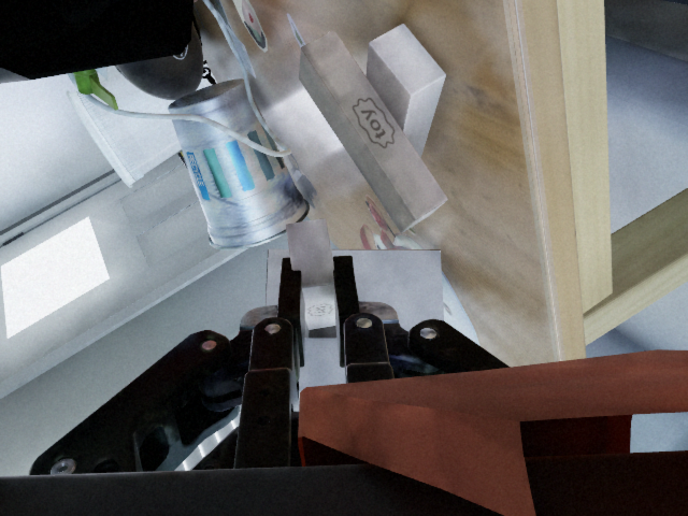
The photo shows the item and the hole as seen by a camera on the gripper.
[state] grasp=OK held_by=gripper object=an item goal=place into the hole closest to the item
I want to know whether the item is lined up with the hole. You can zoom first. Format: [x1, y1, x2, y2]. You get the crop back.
[260, 240, 400, 380]
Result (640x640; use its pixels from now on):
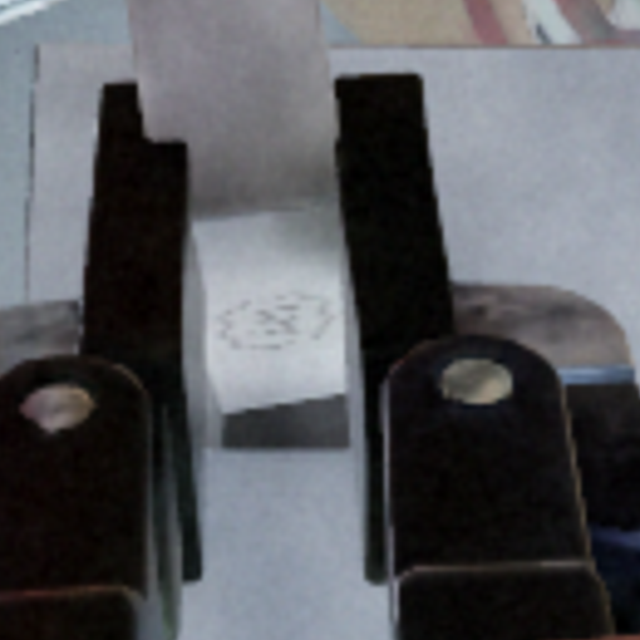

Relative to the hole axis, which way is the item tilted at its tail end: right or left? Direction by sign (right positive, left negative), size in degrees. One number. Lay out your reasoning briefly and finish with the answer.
Leading end at (272, 287)
50 mm back along its center line: (247, 151)
If it were straight, that would be at (252, 152)
The difference has a component of 4.4 px left
At about 11.75 px/mm, that's 4.4 / 11.75 = 0.4 mm
Its tail end leans asin(0.4 / 50) = 0° that way
Answer: 0

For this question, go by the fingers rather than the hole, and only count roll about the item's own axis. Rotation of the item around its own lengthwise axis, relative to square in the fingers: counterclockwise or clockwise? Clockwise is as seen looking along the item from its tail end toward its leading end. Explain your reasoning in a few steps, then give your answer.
Across its leading end, its midline runs from (202, 298) to (342, 276)
Square in the fingers, that would run from (201, 291) to (343, 283)
So it's rolled about 6° counterclockwise
Answer: Counterclockwise

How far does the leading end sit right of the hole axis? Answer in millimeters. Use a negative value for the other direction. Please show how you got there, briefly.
Leading end at (272, 287), hole at (280, 331)
Gap along the axis ≈ 7.2 mm
Pushed straight in, it lands at (274, 303)
Its miss has a component of 5.5 px left
Scale that way ≈ 9.46 px/mm
Offset = 5.5 / 9.46 = 0.6 mm
Answer: -0.6

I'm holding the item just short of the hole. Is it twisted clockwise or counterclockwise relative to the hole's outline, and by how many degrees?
Counterclockwise, 10 degrees.

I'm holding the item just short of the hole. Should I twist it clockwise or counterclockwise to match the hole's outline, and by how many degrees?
Clockwise, 10 degrees.

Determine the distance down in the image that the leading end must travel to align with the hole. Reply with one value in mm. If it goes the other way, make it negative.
3.1

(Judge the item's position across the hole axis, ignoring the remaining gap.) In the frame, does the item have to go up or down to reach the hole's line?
It has to go down in the frame.
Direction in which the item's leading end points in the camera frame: [0.00, 0.31, 0.95]
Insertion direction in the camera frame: [-0.01, 0.30, 0.95]
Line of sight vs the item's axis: 14 deg
